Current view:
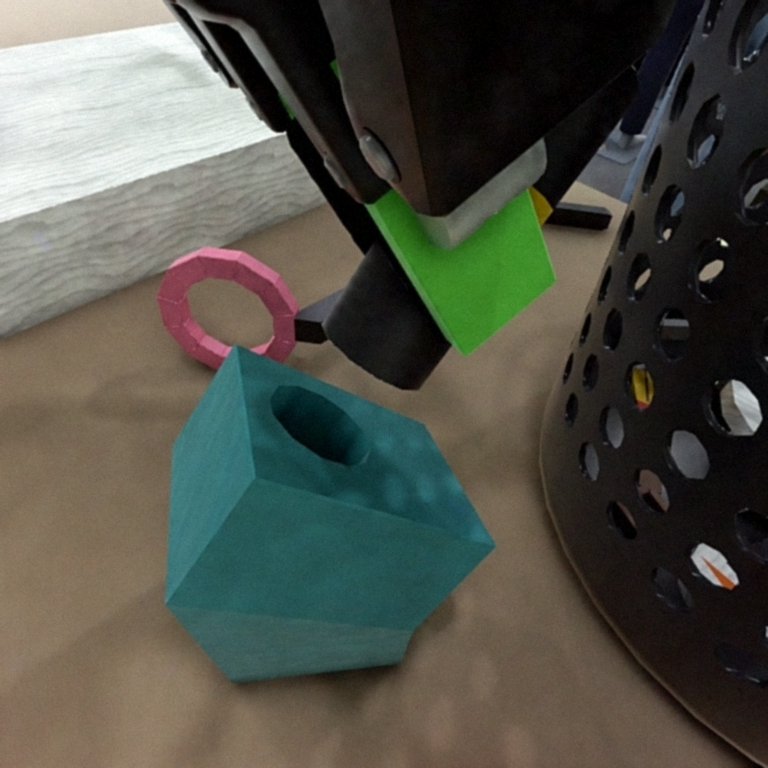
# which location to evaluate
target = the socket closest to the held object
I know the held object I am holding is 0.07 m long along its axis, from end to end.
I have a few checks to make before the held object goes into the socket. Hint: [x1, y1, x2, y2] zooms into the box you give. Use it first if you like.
[200, 250, 440, 490]
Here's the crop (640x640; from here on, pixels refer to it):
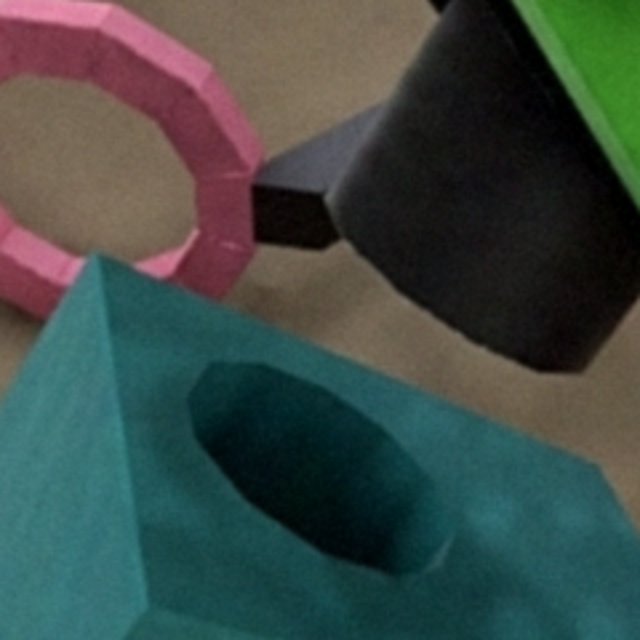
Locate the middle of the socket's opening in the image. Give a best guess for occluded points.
(324, 461)
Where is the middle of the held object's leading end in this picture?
(458, 279)
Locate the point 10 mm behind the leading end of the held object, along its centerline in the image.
(523, 184)
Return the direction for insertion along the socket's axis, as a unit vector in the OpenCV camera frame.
[-0.57, 0.76, 0.32]
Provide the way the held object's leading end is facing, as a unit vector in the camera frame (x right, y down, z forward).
[-0.56, 0.77, 0.30]
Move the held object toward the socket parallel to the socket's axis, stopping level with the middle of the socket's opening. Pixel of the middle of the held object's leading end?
(337, 445)
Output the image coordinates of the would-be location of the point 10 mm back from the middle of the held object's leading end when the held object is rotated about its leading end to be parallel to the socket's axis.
(525, 186)
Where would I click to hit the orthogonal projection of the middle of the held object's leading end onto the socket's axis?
(448, 291)
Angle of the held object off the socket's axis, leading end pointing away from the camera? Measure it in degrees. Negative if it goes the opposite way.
-1
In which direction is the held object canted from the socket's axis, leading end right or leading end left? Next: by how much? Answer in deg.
1 degree right
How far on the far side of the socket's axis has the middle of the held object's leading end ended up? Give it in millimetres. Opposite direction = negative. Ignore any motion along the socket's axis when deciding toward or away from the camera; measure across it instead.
4.3
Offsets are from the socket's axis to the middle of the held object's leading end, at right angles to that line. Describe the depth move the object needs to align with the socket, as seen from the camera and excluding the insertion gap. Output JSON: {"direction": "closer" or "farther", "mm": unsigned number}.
{"direction": "closer", "mm": 4.3}
